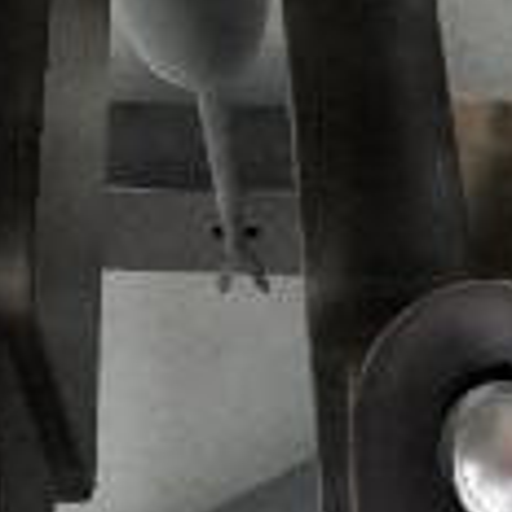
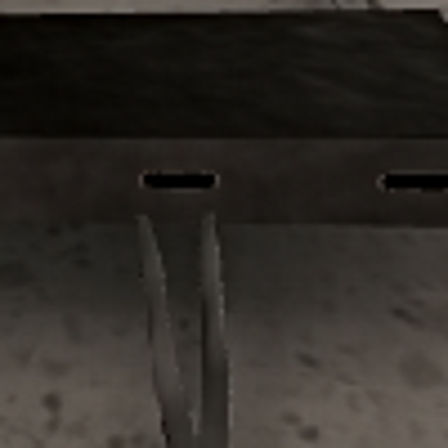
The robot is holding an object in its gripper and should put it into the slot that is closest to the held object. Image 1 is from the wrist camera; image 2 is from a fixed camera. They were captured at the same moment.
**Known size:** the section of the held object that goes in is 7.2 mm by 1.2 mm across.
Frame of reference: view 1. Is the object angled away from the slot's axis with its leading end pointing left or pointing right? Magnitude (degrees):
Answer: Right, 1°
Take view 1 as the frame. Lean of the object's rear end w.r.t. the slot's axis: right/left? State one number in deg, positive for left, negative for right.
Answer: 1
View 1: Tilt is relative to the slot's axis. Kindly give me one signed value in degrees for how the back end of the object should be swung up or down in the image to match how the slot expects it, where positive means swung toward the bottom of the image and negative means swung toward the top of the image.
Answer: +10°
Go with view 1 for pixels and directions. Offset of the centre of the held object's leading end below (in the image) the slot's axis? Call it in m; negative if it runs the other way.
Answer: 0.0066
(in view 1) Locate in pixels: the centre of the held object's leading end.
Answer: (244, 290)
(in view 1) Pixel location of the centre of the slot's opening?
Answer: (234, 233)
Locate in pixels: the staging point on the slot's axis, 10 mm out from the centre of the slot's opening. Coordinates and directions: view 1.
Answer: (234, 235)
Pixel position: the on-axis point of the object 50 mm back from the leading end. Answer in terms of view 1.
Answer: (234, 231)
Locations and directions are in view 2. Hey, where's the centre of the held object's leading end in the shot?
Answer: (175, 216)
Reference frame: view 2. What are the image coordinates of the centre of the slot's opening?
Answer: (178, 180)
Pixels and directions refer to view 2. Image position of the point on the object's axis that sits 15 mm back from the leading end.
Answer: (187, 334)
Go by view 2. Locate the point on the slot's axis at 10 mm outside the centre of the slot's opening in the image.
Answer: (183, 229)
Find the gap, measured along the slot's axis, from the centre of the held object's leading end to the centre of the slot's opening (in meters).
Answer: 0.0182 m
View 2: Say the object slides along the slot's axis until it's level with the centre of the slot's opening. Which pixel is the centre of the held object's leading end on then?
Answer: (166, 126)
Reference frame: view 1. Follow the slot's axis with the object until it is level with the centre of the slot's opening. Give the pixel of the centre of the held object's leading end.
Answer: (244, 283)
